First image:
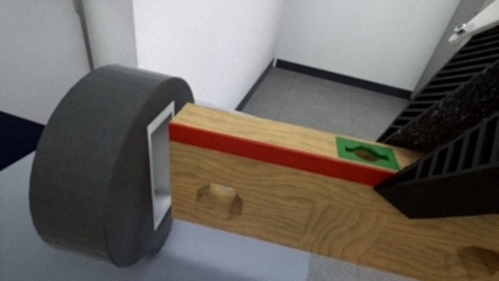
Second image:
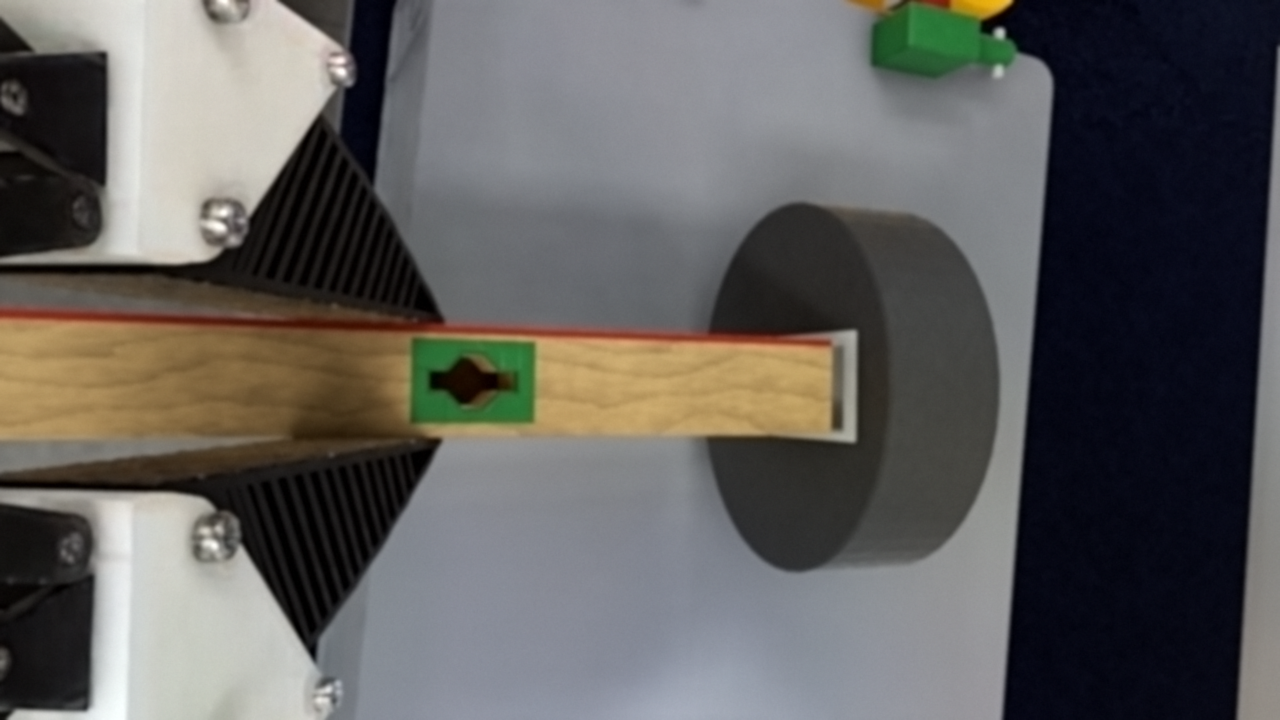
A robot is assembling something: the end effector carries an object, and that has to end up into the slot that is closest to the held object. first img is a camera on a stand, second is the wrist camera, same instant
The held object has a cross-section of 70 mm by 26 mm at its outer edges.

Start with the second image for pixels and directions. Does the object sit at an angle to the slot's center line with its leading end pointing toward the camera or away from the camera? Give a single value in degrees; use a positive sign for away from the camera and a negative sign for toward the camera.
+1
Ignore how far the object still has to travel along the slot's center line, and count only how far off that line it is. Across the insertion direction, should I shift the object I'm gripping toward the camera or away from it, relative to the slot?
I should shift it away from the camera.
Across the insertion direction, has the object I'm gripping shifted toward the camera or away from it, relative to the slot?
It has shifted toward the camera.
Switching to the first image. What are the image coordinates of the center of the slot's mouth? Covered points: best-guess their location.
(163, 169)
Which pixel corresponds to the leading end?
(179, 163)
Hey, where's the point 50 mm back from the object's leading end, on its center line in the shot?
(259, 181)
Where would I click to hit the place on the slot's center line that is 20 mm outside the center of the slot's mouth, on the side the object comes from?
(194, 177)
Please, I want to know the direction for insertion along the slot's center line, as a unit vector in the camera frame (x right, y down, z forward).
[-0.97, -0.23, 0.08]
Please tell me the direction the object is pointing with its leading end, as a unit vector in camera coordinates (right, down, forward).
[-0.97, -0.21, 0.09]
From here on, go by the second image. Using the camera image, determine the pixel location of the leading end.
(767, 385)
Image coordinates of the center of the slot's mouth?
(781, 386)
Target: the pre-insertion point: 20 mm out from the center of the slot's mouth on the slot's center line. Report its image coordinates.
(724, 385)
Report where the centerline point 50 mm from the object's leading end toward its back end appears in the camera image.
(615, 383)
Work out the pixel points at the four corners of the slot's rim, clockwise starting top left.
(730, 348), (844, 339), (843, 433), (729, 424)
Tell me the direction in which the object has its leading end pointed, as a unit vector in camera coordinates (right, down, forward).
[0.92, 0.02, 0.40]
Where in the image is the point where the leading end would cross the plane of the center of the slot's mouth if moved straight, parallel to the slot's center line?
(795, 386)
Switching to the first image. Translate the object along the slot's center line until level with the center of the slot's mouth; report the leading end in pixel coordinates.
(163, 159)
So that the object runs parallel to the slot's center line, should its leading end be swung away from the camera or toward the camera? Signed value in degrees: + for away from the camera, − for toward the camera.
-1
